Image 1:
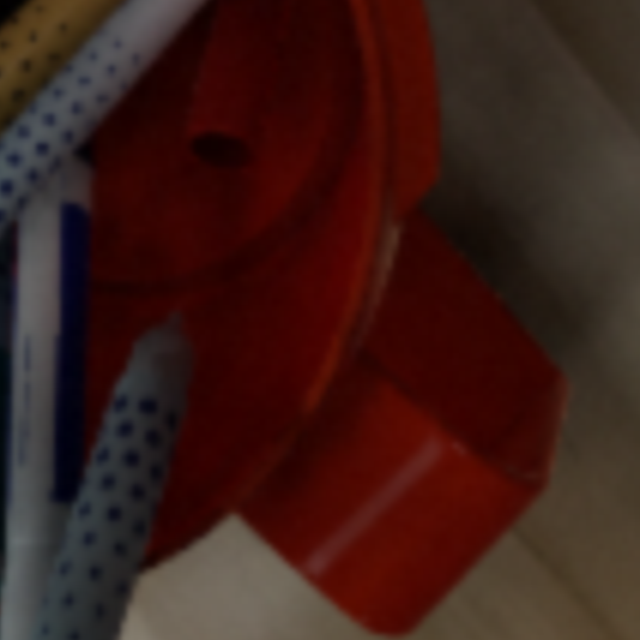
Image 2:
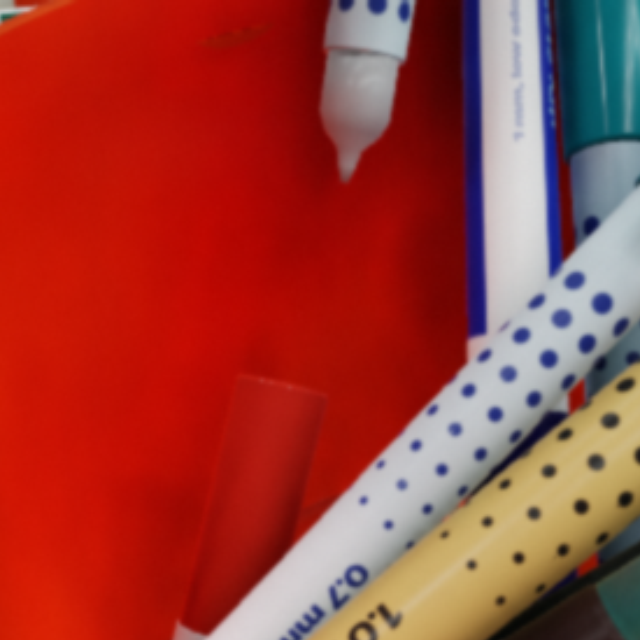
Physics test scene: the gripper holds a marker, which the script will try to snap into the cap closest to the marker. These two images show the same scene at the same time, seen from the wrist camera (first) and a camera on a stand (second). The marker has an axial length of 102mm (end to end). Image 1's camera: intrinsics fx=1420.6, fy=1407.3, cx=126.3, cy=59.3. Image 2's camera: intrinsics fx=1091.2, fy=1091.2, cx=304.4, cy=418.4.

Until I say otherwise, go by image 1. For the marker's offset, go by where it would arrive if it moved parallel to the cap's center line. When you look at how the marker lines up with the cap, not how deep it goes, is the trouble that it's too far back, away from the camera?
Yes
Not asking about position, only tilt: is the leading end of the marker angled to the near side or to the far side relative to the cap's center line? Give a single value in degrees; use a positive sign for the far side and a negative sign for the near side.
11.6
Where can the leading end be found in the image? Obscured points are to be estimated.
[179, 309]
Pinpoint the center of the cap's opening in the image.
[220, 150]
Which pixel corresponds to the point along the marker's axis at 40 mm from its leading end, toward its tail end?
[99, 560]
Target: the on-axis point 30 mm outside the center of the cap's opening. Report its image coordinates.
[177, 326]
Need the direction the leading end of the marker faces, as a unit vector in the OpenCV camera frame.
[0.27, -0.64, 0.72]
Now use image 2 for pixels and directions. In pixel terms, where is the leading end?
[344, 182]
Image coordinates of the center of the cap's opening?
[282, 385]
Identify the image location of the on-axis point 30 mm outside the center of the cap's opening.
[338, 144]
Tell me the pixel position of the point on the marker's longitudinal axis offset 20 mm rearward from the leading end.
[370, 14]
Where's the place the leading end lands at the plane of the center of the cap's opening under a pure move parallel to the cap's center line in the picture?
[296, 389]
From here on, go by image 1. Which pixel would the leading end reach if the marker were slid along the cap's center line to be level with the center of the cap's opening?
[216, 158]
